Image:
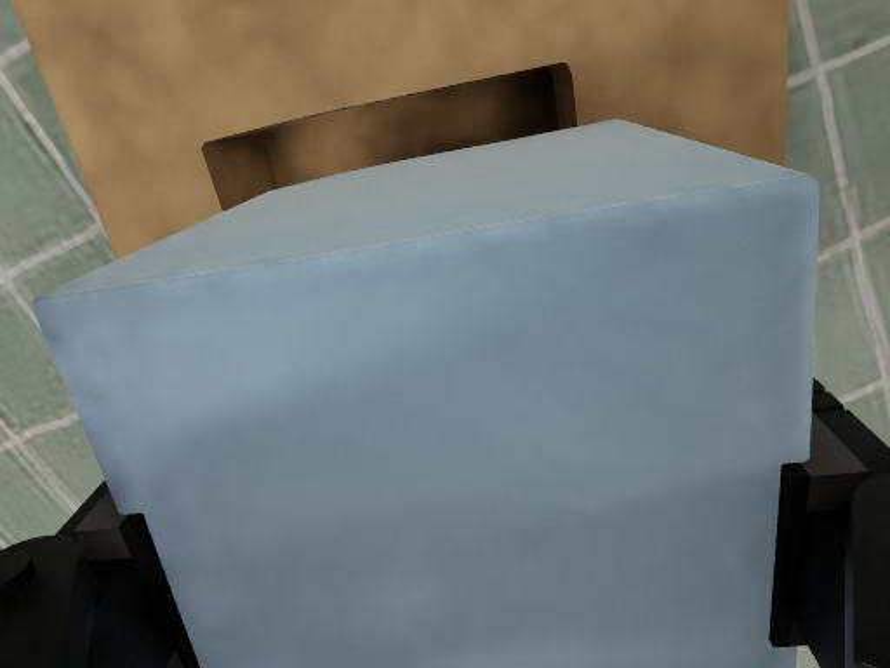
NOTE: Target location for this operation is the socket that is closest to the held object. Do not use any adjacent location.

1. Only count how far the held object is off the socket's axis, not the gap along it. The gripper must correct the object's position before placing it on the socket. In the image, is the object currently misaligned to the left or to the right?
To the right
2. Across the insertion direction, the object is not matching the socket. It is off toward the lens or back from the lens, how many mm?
Back from the lens, 4.3 mm.
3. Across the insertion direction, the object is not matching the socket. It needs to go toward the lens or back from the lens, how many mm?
Toward the lens, 4.3 mm.
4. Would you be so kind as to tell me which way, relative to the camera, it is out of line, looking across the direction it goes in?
Away from the camera
